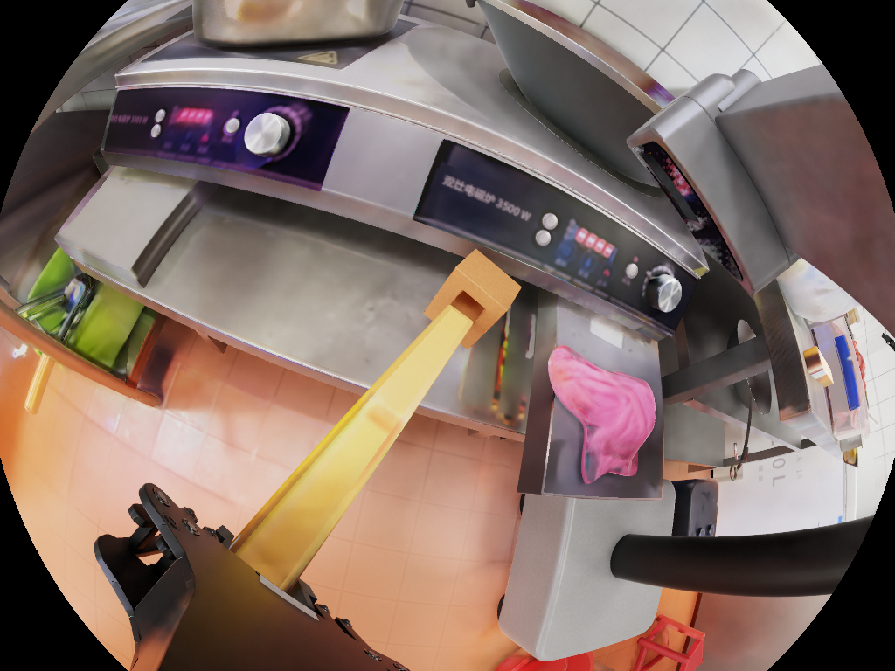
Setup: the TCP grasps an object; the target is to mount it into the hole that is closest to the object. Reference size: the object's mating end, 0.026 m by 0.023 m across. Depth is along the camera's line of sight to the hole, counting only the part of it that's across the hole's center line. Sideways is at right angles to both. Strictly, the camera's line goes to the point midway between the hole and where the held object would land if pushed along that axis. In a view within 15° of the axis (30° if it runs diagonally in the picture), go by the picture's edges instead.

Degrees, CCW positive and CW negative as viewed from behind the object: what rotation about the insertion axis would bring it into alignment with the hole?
-5°
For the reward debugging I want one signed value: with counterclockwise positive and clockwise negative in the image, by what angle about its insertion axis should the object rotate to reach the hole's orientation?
-5°
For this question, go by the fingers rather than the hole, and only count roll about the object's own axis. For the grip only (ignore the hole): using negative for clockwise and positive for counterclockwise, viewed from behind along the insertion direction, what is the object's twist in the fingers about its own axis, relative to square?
13°
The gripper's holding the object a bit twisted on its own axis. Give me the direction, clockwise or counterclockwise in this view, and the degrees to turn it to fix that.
Clockwise, 13°
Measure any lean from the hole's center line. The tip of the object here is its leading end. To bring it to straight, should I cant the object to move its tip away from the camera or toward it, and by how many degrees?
Tip toward the camera, 4°
